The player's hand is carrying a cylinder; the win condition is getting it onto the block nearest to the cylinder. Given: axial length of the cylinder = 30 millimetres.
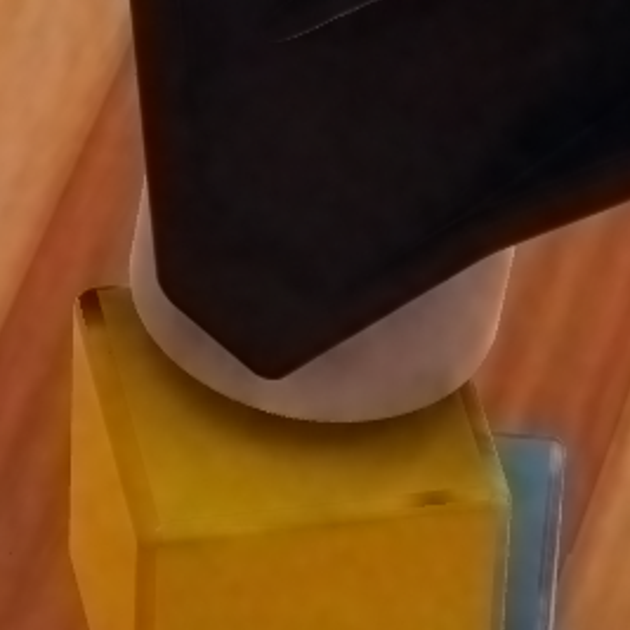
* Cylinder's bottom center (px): (312, 298)

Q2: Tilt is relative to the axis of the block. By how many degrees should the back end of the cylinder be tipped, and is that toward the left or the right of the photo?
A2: 6°, toward the left.

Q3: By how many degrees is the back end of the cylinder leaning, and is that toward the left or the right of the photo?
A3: 6°, toward the right.
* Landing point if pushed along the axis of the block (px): (311, 339)
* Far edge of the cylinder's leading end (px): (318, 174)

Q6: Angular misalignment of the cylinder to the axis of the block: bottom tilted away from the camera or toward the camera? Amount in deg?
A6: Away, 2°
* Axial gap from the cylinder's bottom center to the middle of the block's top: 4 mm
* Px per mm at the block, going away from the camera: 8.5

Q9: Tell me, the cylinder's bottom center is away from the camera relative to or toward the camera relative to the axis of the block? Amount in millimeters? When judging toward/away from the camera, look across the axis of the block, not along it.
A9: Away, 6 mm

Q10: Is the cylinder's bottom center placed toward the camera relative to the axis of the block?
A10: No
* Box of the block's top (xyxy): [71, 243, 515, 536]
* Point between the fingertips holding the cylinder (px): (258, 210)
